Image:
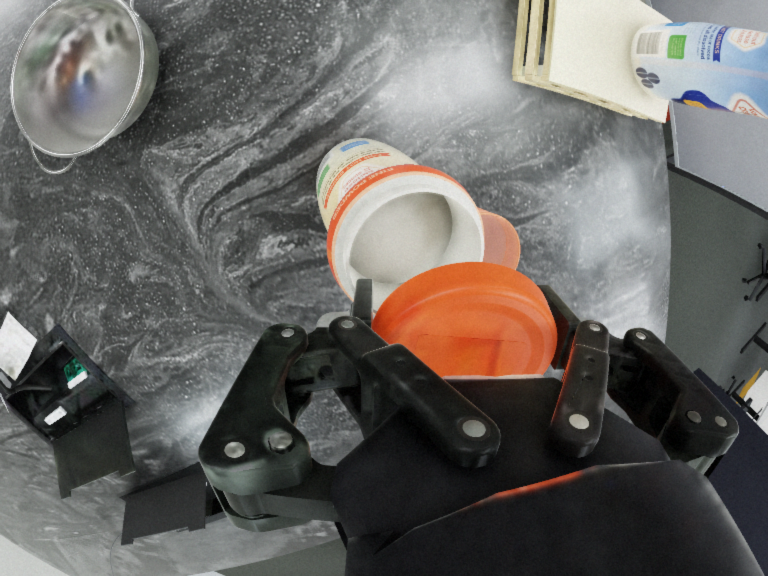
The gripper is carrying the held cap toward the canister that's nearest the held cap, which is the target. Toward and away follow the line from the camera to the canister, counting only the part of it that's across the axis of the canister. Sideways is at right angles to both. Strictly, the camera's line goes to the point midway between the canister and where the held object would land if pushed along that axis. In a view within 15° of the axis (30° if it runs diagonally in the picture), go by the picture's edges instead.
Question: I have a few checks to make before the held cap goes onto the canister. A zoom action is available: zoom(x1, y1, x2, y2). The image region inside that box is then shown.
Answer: zoom(300, 140, 650, 490)
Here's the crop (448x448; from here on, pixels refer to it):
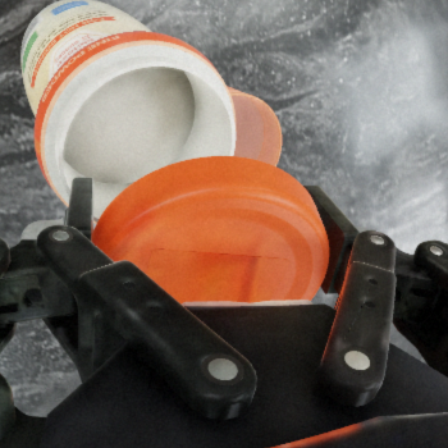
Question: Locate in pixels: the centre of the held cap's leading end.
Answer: (207, 254)
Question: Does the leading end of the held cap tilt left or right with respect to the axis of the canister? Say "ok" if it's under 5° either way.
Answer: right
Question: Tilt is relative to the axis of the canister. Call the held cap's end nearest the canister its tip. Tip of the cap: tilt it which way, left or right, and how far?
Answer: 16° to the left
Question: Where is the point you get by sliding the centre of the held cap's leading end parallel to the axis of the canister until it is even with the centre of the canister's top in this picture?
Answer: (173, 204)
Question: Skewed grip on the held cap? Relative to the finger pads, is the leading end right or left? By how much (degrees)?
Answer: 0°
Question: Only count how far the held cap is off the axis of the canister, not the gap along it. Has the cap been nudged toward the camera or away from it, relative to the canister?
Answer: Away from it
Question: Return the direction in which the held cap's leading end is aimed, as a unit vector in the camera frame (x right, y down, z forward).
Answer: [0.01, -0.60, 0.80]
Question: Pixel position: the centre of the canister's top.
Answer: (151, 153)
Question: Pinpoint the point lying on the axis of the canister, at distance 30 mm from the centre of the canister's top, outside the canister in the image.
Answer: (182, 195)
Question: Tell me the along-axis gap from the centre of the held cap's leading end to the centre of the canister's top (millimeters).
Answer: 31.8 mm
